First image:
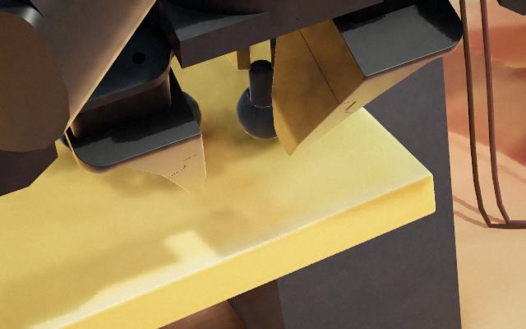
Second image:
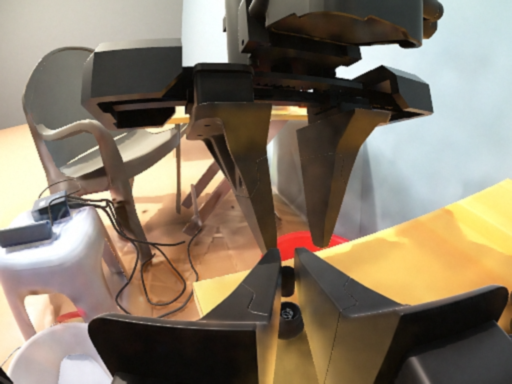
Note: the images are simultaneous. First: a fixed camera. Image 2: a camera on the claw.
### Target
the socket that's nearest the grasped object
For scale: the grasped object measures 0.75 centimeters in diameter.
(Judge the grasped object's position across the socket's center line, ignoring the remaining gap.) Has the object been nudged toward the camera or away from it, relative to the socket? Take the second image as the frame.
Away from it
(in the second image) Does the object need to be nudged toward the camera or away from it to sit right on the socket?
Toward it
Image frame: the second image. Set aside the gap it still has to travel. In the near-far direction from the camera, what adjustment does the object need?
Move it nearer the camera.
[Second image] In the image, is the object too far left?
Yes
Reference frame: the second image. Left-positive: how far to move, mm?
-2.5 mm
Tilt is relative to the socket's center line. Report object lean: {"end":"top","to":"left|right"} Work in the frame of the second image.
{"end":"top","to":"left"}
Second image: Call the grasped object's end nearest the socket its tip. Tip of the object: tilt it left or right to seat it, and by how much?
Left by 5°
